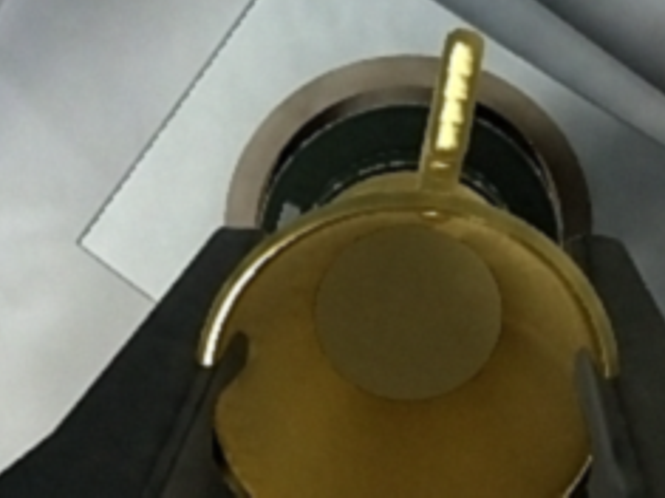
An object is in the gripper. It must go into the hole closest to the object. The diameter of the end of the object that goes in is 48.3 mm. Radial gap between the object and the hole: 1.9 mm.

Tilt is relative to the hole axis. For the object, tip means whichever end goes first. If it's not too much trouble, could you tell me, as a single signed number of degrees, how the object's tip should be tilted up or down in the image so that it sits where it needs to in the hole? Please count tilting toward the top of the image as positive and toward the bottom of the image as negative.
+5.9°
